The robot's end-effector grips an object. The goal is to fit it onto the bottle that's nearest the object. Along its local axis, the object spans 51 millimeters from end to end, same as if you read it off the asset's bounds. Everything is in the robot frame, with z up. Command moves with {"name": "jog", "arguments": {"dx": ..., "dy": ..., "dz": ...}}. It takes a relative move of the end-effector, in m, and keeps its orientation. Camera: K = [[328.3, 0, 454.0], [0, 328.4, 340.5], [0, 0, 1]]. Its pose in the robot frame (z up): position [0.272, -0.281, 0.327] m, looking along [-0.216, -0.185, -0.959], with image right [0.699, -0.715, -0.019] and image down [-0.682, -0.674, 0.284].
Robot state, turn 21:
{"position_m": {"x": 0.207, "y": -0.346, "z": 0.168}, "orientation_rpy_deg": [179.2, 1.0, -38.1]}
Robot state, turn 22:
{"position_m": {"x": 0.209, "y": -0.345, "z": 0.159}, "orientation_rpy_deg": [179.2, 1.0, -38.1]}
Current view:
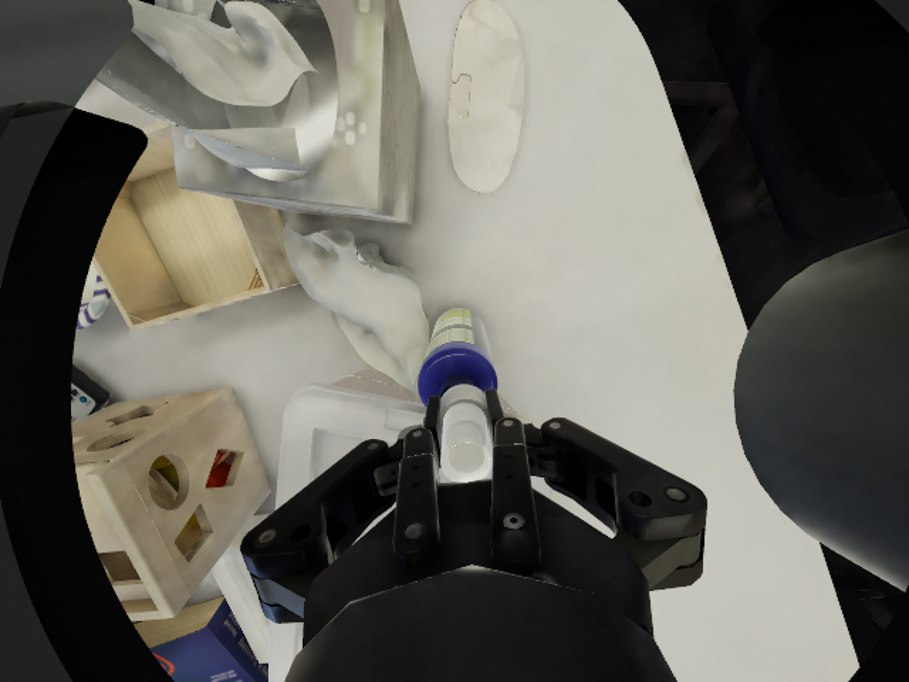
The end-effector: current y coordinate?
-0.345 m
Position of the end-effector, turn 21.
{"x": 0.207, "y": -0.346, "z": 0.168}
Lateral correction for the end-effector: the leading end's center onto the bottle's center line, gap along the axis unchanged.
{"name": "jog", "arguments": {"dx": -0.001, "dy": 0.004, "dz": 0.000}}
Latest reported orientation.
[179.2, 1.0, -38.1]
